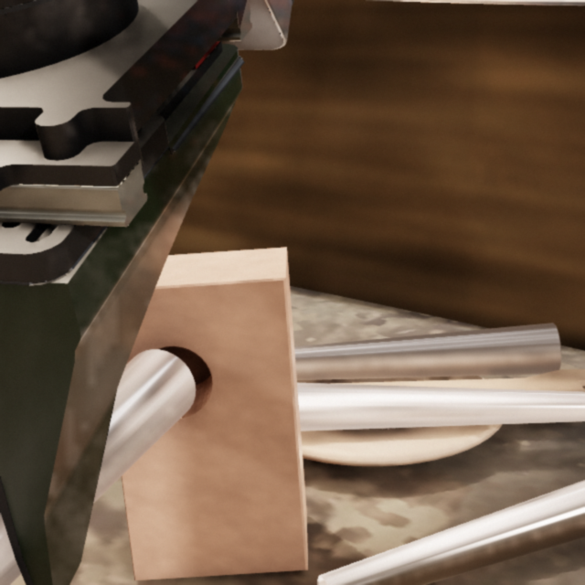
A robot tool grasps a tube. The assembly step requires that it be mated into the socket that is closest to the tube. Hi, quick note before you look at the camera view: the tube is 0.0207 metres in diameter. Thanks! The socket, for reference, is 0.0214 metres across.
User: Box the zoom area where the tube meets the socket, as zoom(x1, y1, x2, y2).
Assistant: zoom(60, 270, 260, 470)
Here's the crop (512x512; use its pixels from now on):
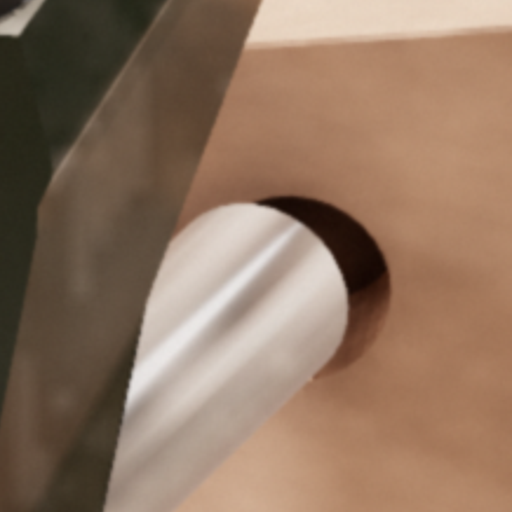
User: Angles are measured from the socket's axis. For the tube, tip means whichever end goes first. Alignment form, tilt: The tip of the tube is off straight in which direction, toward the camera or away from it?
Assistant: The tip is off straight by 7° toward the camera.
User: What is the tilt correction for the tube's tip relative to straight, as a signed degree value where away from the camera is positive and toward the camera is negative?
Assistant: +7°
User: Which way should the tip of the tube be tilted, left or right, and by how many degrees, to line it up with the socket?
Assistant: Left, 14 degrees
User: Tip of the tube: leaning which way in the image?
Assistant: Right
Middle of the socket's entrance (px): [291, 289]
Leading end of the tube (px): [257, 293]
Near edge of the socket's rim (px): [322, 201]
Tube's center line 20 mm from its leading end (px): [179, 369]
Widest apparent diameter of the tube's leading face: 195 px
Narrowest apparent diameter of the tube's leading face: 165 px
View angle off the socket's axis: 22 degrees
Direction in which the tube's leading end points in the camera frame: [0.27, -0.30, 0.92]
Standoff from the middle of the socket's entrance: 5 mm
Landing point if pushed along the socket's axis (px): [263, 276]
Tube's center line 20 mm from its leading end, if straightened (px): [231, 366]
